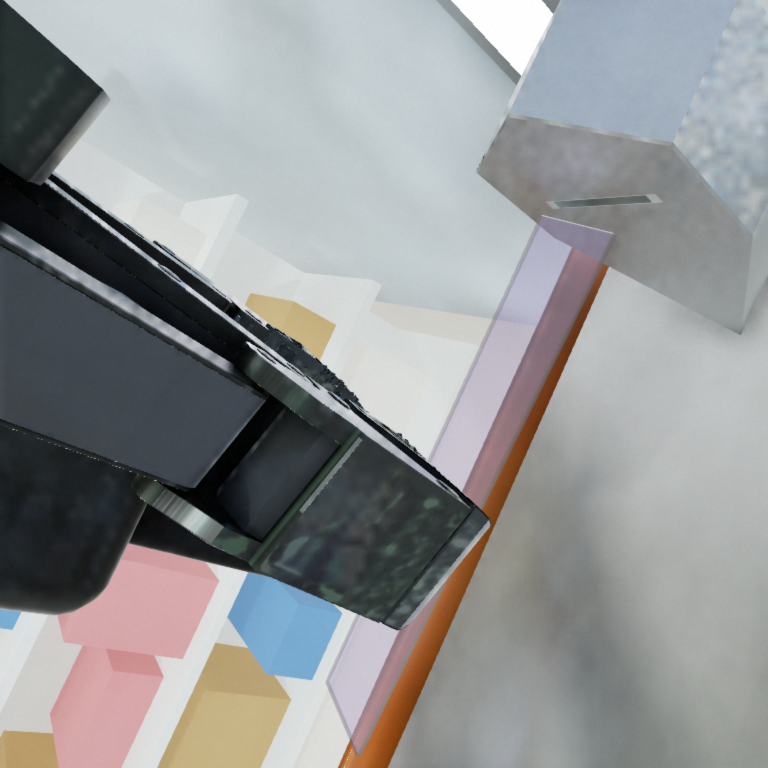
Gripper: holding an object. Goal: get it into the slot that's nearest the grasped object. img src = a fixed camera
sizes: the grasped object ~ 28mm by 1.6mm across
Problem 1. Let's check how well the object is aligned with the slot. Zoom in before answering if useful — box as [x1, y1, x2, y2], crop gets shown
[290, 160, 760, 630]
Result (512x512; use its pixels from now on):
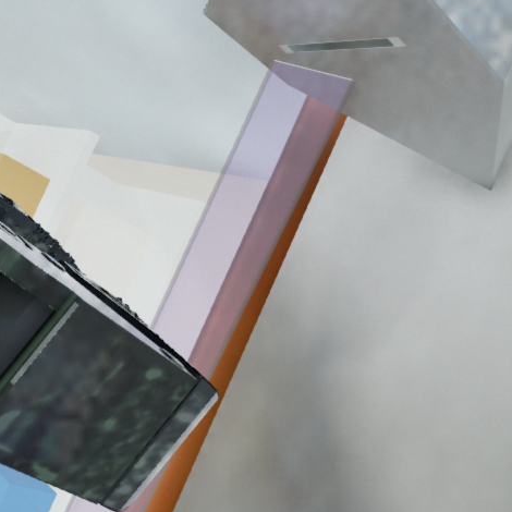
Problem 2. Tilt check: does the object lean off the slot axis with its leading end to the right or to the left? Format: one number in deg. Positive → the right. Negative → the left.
1
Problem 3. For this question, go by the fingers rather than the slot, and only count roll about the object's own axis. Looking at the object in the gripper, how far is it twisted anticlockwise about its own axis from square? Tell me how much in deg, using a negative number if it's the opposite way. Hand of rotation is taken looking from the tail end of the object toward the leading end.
6
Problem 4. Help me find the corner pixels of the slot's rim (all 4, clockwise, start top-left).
[286, 45], [387, 38], [394, 46], [294, 52]
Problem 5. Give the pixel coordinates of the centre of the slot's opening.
[336, 45]
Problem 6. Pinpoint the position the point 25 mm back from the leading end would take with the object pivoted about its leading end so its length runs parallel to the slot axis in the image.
[267, 166]
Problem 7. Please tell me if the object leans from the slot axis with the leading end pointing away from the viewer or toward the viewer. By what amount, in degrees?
16° toward
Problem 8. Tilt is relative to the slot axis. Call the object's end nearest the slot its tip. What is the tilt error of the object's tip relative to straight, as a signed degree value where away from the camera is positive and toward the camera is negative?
-16°
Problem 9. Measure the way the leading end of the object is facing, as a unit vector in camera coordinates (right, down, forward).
[0.39, -0.90, -0.22]
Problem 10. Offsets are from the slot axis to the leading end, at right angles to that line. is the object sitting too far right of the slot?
no
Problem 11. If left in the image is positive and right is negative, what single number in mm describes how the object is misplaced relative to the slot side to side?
+3 mm
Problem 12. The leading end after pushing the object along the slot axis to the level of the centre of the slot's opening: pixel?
[324, 41]
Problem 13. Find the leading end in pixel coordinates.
[311, 69]
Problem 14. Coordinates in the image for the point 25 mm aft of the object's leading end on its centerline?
[264, 168]
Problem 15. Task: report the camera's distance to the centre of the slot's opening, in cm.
17.5 cm
